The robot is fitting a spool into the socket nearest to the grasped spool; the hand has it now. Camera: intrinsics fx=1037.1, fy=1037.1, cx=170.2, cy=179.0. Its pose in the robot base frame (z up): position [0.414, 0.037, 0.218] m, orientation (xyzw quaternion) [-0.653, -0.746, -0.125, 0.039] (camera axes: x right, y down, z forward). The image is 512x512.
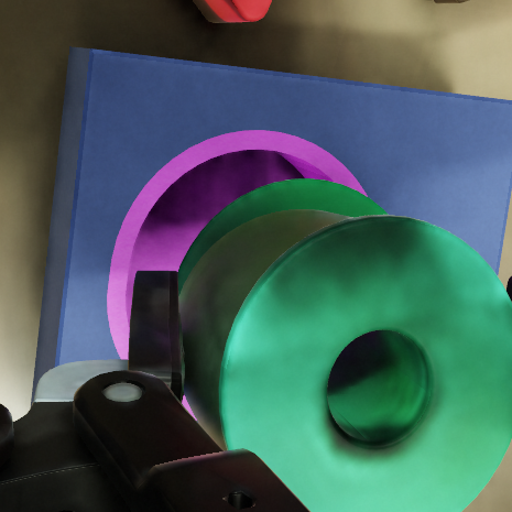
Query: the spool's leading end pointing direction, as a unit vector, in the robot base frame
[0.00, 0.00, -1.00]
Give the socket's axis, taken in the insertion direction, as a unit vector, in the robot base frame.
[0.00, 0.00, -1.00]
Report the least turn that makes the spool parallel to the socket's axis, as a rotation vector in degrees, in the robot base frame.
[0, 0, 0]
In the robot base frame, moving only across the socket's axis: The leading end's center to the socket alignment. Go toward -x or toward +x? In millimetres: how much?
1.9 mm -x
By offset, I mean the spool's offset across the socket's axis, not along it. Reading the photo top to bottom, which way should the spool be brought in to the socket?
Toward the top
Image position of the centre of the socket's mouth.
(250, 281)
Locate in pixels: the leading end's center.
(297, 316)
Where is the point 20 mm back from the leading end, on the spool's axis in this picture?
(340, 350)
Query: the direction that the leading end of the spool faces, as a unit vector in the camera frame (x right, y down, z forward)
[-0.23, -0.14, 0.96]
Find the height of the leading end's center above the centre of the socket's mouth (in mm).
18.4
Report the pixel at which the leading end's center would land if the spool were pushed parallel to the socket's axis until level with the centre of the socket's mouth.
(265, 291)
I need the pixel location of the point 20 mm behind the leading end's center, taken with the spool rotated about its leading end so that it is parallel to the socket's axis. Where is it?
(339, 349)
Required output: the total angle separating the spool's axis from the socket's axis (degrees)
0
